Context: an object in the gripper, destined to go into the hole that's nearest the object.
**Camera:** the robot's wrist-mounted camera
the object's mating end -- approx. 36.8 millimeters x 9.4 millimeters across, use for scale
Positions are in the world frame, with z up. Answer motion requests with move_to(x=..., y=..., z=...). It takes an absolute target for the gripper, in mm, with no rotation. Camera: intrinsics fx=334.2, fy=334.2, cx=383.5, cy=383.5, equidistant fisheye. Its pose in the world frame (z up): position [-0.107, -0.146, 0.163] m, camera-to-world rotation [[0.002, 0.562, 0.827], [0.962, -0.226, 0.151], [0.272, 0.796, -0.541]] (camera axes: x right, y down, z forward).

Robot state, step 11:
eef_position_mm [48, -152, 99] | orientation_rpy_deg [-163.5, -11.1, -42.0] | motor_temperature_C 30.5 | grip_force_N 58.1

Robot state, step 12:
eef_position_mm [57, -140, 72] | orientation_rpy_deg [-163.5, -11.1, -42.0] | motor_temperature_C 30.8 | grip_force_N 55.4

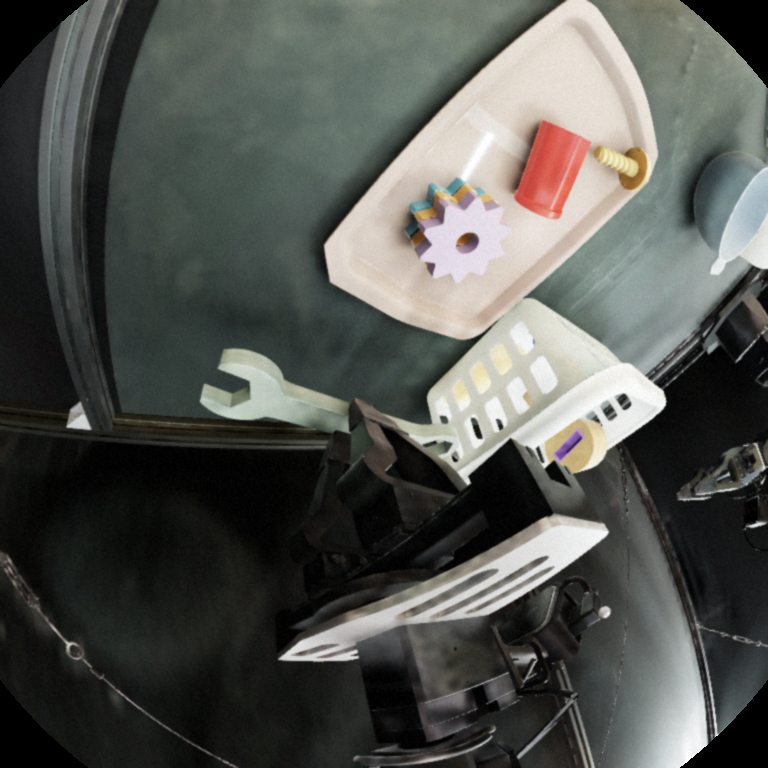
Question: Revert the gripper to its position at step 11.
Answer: move_to(x=48, y=-152, z=99)
